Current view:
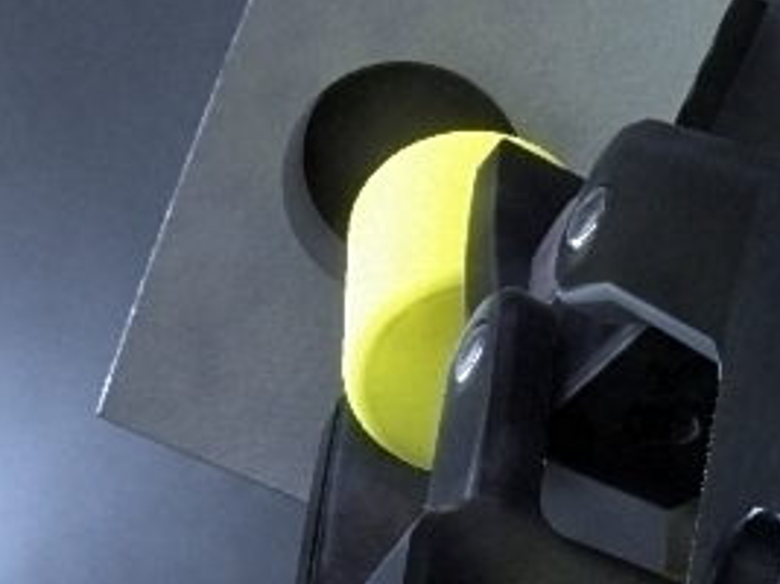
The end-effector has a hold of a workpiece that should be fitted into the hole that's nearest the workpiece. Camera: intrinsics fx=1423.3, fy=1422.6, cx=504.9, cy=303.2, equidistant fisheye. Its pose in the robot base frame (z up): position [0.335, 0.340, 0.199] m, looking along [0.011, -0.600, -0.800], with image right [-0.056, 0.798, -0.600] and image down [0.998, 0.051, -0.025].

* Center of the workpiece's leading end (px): (471, 238)
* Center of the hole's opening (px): (403, 183)
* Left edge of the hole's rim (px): (281, 184)
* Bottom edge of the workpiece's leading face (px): (470, 337)
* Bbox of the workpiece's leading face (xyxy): [349, 130, 591, 336]
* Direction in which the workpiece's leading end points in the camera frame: [-0.06, -0.57, 0.82]
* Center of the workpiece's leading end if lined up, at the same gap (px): (397, 197)
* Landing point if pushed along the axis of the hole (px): (473, 223)

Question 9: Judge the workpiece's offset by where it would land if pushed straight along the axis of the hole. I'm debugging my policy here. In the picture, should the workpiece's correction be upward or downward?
Upward

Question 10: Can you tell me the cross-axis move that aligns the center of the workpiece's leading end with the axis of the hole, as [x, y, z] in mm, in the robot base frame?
[-4.6, -6.8, 6.7]

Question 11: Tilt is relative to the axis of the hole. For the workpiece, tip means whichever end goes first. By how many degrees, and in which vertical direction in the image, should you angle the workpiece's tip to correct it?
18° down

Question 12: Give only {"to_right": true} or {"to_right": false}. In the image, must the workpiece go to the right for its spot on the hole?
{"to_right": false}

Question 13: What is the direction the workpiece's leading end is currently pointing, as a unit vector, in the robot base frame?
[-0.56, -0.57, -0.61]
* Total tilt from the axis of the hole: 19 deg
